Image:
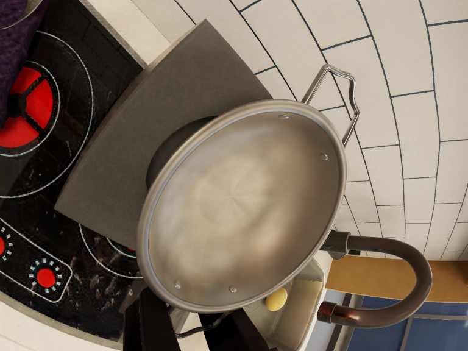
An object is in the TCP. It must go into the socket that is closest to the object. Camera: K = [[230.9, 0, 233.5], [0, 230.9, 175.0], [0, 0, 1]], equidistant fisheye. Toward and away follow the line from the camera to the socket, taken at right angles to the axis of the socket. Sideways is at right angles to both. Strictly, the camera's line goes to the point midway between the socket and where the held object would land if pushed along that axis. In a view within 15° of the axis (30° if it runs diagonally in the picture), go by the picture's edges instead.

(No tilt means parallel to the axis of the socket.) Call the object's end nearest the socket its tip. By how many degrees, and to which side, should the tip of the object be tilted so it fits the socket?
11° to the right
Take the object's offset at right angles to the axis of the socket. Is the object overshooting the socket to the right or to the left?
right
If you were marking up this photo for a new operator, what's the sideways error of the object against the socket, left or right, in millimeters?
Right, 3.4 mm
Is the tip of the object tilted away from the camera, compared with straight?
Yes
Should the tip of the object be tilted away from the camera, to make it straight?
No
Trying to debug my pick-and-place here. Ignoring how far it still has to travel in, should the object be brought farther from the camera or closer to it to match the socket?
Farther
